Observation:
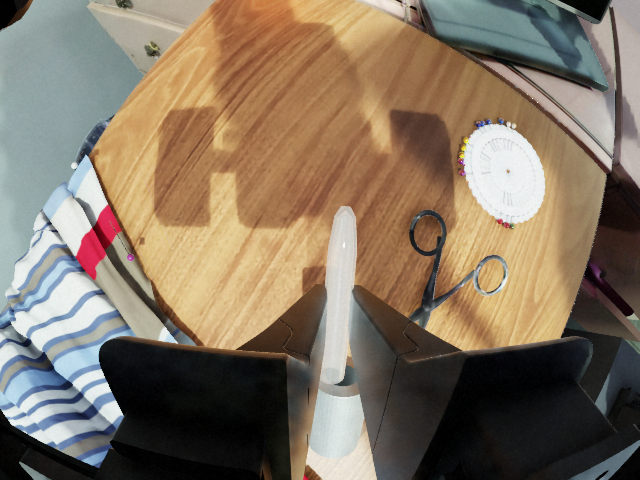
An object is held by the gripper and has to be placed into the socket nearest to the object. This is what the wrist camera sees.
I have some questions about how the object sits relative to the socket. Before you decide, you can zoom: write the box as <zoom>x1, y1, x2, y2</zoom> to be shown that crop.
<zoom>280, 310, 400, 430</zoom>
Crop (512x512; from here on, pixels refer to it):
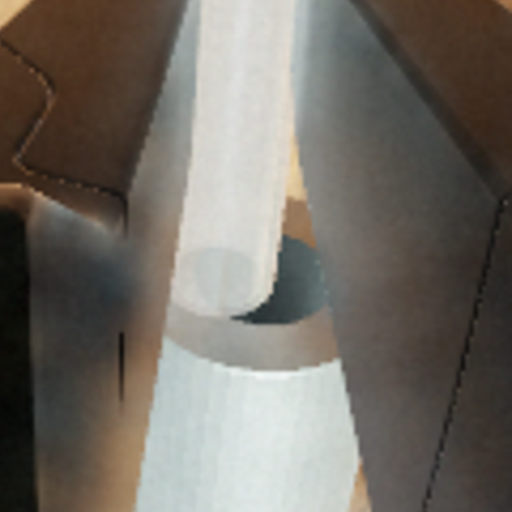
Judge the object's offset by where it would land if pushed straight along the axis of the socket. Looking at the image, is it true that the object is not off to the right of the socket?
Yes
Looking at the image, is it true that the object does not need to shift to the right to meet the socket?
No
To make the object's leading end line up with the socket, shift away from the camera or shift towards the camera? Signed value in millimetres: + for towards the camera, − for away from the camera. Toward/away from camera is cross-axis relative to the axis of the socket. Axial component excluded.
-3.3
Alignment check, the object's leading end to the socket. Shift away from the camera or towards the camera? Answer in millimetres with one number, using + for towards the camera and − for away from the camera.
-3.3
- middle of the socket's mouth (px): (264, 276)
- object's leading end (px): (217, 277)
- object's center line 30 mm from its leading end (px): (243, 16)
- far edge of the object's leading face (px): (222, 240)
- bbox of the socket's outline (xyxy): [193, 231, 334, 325]
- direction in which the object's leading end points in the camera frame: [-0.05, 0.94, 0.34]
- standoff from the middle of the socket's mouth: 2.3 mm
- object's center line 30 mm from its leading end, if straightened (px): (244, 14)
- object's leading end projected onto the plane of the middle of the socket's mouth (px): (215, 294)
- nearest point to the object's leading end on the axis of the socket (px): (266, 259)
